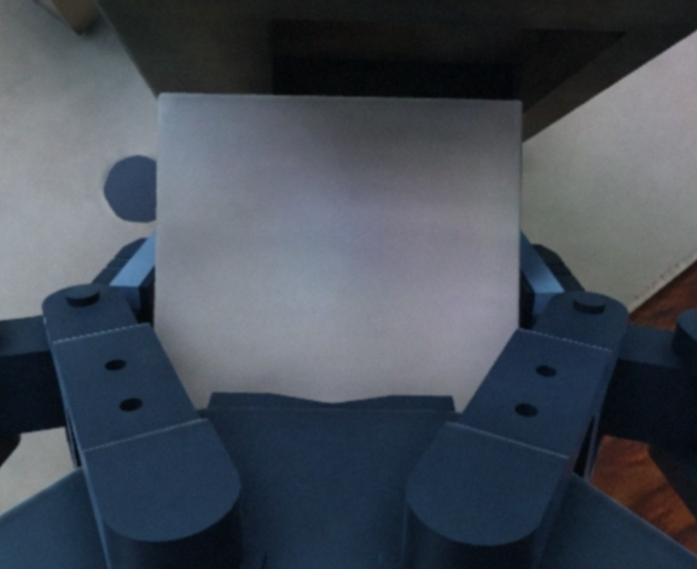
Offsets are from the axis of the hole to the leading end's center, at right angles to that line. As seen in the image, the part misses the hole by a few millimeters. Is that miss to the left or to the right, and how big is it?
To the left, 15.3 mm
